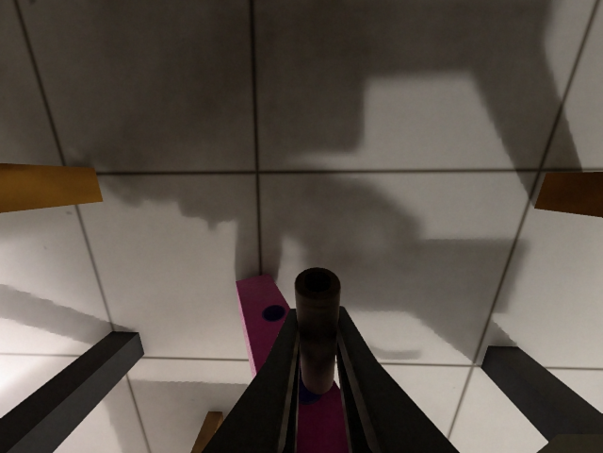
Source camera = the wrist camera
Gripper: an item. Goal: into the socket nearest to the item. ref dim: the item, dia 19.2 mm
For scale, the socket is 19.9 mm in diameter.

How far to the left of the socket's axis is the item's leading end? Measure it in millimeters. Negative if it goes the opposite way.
-7.0
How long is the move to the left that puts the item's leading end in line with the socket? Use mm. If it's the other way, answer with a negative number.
7.0
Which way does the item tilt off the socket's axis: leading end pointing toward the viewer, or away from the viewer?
Away
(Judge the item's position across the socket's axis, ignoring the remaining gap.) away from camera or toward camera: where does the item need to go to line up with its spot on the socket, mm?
away from camera, 0.9 mm
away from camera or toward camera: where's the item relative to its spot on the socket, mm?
toward camera, 0.9 mm
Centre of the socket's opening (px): (306, 382)
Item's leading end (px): (317, 374)
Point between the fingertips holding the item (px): (316, 314)
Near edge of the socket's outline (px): (305, 401)
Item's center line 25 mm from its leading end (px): (317, 350)
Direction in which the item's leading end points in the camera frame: [0.04, 0.89, 0.46]
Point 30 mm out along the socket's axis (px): (305, 343)
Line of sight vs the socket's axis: 35°
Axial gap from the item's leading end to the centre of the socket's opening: 8.1 mm
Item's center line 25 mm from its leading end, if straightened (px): (318, 341)
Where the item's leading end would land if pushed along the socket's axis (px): (317, 384)
